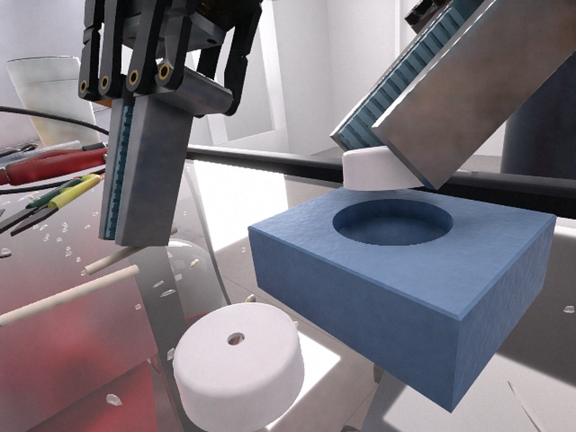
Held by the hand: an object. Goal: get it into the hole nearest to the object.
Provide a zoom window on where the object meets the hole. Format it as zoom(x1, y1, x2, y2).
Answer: zoom(270, 60, 510, 300)
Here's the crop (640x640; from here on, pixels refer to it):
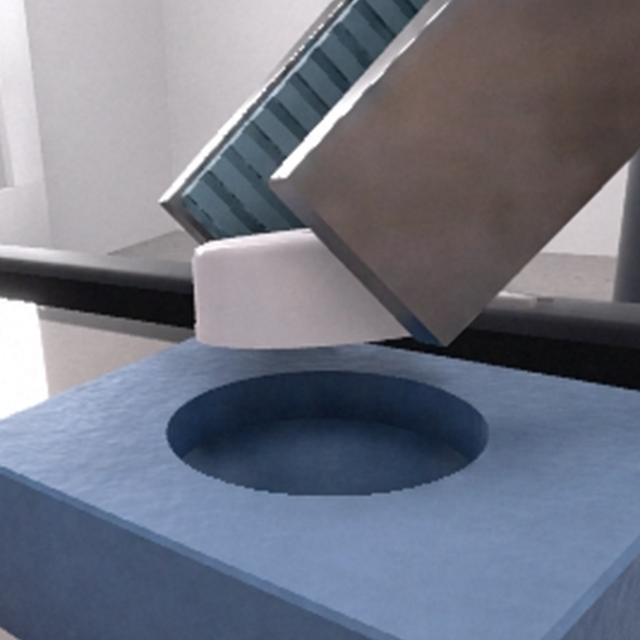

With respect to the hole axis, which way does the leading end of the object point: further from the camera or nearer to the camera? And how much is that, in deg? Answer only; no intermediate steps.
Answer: nearer, 10°

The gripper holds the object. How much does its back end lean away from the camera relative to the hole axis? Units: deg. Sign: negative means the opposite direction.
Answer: 10

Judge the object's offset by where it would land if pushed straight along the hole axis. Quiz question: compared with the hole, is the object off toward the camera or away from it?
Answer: Away from it

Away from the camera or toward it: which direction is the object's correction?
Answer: Toward the camera.

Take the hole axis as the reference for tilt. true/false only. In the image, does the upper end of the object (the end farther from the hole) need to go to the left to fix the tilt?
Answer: false

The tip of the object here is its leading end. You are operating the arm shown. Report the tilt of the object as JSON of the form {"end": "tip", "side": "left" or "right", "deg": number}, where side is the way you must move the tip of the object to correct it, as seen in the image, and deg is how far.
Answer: {"end": "tip", "side": "left", "deg": 3}

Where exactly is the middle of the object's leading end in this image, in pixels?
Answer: (322, 326)

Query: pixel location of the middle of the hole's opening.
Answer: (319, 424)

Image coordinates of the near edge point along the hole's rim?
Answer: (319, 496)

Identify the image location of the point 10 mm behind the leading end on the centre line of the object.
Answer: (317, 243)

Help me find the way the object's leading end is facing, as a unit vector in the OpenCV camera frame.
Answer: [0.12, 0.97, 0.20]

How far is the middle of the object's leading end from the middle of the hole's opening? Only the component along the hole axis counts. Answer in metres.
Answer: 0.0079 m

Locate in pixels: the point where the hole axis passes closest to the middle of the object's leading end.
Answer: (319, 358)

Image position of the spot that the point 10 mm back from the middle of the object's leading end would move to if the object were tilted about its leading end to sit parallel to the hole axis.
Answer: (321, 245)

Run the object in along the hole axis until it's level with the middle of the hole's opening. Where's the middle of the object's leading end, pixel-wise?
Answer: (322, 387)
